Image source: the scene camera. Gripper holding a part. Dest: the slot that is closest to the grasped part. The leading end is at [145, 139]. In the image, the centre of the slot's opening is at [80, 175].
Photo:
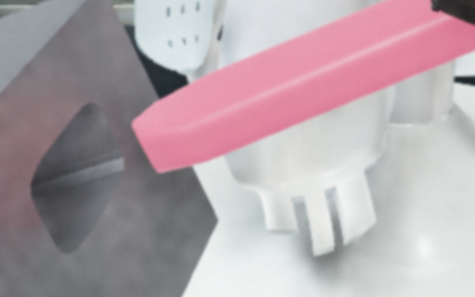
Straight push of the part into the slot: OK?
No. Swing the part's tail end 3.1° toward the bottom of the picture, pivoting on its leading end. Shift the part 0.18 cm toward the bottom of the picture and 1.11 cm toward the viewer. Then guide it straight in.

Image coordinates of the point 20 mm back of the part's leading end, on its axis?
[290, 84]

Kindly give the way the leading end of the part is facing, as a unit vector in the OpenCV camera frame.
[-0.86, 0.34, 0.39]

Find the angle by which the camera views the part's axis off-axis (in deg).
65.5

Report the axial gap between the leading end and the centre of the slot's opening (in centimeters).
0.39

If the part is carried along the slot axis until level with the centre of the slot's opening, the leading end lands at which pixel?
[118, 148]

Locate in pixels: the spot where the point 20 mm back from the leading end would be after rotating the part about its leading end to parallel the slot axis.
[292, 93]

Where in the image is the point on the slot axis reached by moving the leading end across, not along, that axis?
[109, 166]
